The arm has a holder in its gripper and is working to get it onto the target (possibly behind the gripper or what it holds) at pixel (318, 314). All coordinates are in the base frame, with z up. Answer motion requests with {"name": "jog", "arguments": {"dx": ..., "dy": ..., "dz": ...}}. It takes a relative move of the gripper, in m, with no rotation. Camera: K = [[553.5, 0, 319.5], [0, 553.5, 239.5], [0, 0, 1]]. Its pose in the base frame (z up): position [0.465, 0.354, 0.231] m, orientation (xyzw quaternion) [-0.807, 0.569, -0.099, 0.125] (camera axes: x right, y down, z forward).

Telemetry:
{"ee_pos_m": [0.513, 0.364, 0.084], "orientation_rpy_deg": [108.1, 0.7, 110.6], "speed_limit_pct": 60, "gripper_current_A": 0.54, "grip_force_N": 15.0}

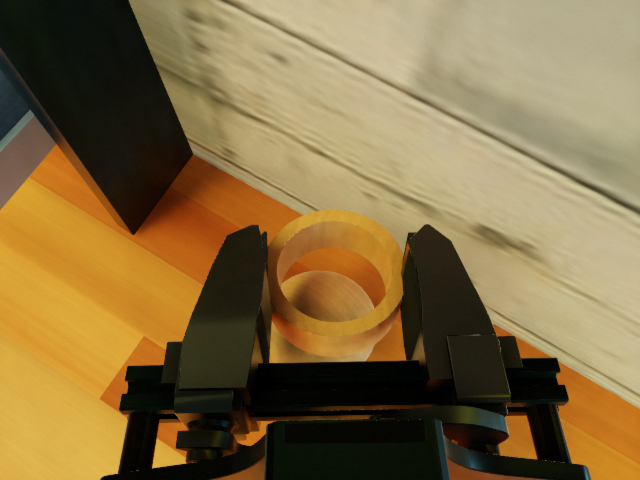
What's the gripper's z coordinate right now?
0.084 m
